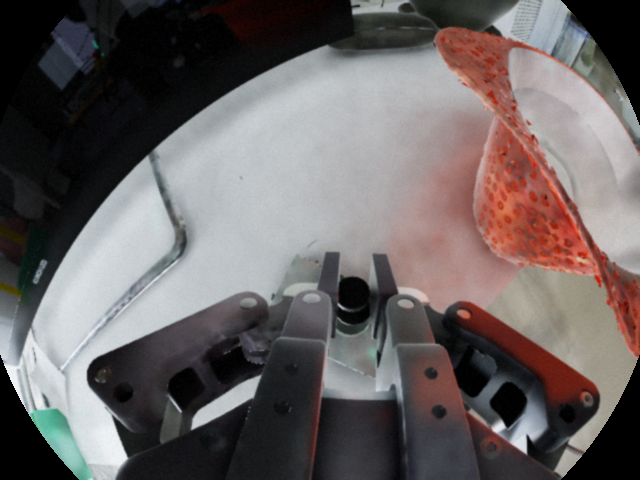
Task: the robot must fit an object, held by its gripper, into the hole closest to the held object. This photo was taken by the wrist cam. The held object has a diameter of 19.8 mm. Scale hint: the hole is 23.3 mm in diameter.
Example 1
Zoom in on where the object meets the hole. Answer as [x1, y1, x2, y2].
[300, 250, 420, 370]
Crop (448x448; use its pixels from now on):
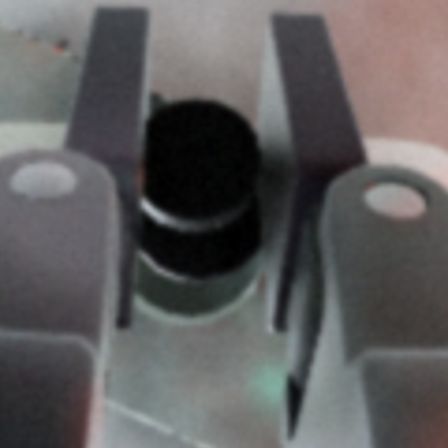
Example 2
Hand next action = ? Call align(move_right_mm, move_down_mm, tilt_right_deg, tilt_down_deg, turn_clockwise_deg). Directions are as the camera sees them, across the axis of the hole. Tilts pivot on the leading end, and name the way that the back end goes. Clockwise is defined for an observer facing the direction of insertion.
align(-2.0, 4.2, 0, 19, 0)
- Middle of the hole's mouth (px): [187, 246]
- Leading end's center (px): [200, 216]
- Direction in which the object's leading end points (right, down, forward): [0.15, 0.59, 0.79]
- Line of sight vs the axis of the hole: 3 degrees
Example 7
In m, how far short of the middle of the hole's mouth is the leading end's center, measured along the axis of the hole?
Unclear from nearly end-on: probably 0.0000 to 0.0060 m. A look from the side would settle it.
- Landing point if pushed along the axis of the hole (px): [200, 217]
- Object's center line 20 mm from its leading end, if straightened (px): [195, 214]
